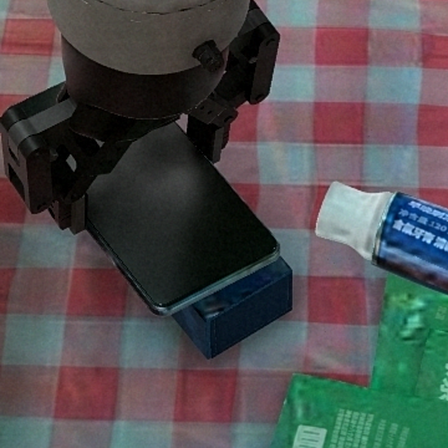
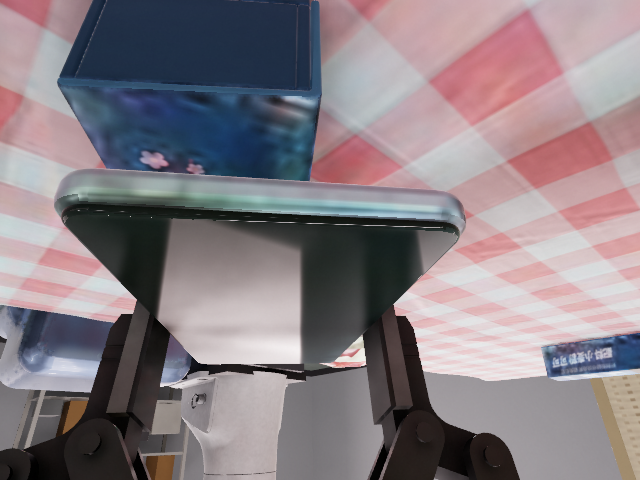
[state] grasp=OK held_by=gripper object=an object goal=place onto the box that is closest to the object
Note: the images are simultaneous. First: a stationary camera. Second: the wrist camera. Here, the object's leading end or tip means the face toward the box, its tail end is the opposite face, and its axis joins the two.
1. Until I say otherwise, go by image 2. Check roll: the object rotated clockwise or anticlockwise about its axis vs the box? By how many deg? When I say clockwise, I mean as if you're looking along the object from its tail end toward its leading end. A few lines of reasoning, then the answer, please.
Across its leading end, its midline runs from (162, 304) to (369, 307)
Matched to the box, that would run from (163, 305) to (370, 307)
So it's rolled about 1° clockwise
Final answer: Clockwise, 1°

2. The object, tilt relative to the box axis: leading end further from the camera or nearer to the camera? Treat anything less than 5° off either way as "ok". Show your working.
If it were straight, the object would be seen about 73° from end-on
It's seen about 74° from end-on
Its tail end leans 74 - 73 = 1° further from the camera, so its leading end points nearer to the camera
Final answer: ok

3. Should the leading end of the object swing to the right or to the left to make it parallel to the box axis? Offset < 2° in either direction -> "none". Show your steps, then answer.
Leading end at (269, 306)
10 mm back along its center line: (268, 334)
If it were straight, that would be at (268, 334)
The difference has a component of 0.2 px to the right
At about 2.91 px/mm, that's 0.2 / 2.91 = 0.1 mm
Its tail end leans asin(0.1 / 10) = 1° that way, so its leading end points to the left
Final answer: none

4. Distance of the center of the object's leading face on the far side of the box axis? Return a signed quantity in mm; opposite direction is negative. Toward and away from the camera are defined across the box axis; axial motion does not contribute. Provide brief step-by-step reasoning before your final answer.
Image 2: leading end at (269, 306), box at (226, 256)
Image 1: leading end at (139, 186), box at (166, 193)
Let g be the gap along the axis, d the offset away from image 2's camera, and s the offset to the right in image 2
s ≈ 16.9 mm
In image 2 it looks 16.5 mm out along the axis: 0.91 g + 0.41 d - 0.03 s = 16.5
In image 1 it looks 4.7 mm out along the axis: 0.64 g + 0.7 d - 0.31 s = 4.7
Solving: g = 20.9 mm, d = -4.9 mm
Final answer: -4.9

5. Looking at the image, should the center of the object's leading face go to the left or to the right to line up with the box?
Left

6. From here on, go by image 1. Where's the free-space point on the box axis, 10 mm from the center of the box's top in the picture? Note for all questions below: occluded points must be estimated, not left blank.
(165, 180)

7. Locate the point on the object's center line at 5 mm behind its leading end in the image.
(138, 179)

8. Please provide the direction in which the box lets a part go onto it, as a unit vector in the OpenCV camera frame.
[-0.04, 0.65, 0.76]

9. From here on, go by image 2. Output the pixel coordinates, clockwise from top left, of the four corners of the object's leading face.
(47, 159), (480, 184), (334, 348), (198, 348)

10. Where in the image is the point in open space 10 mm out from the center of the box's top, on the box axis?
(224, 280)

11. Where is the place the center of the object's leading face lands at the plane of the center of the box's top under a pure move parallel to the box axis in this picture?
(271, 254)

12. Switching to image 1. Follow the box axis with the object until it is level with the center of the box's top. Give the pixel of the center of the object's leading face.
(141, 211)

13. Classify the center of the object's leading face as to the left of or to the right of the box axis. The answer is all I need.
Left

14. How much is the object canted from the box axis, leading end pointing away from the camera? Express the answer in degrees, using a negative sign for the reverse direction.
-1
